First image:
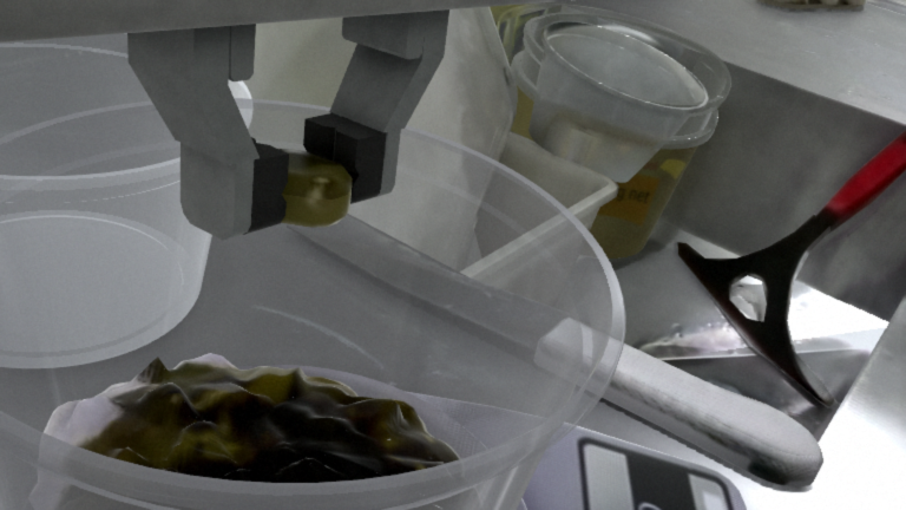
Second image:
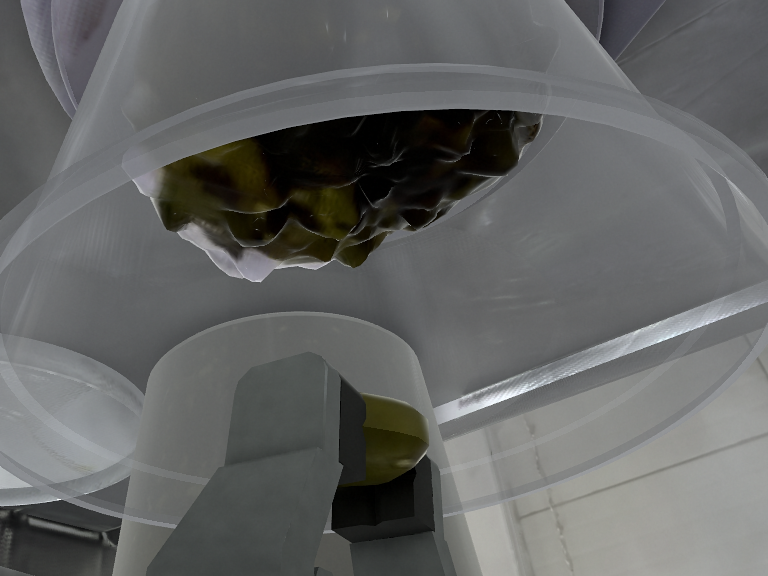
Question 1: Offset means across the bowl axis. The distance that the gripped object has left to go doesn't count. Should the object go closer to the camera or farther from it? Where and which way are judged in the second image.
Farther
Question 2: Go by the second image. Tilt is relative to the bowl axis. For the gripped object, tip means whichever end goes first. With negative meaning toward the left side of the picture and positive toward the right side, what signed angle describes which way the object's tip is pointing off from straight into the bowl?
+8°
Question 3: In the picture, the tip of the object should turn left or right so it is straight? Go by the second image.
left
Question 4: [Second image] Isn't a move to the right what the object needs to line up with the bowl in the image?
Yes
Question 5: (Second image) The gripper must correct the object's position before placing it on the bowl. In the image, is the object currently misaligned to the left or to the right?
To the left
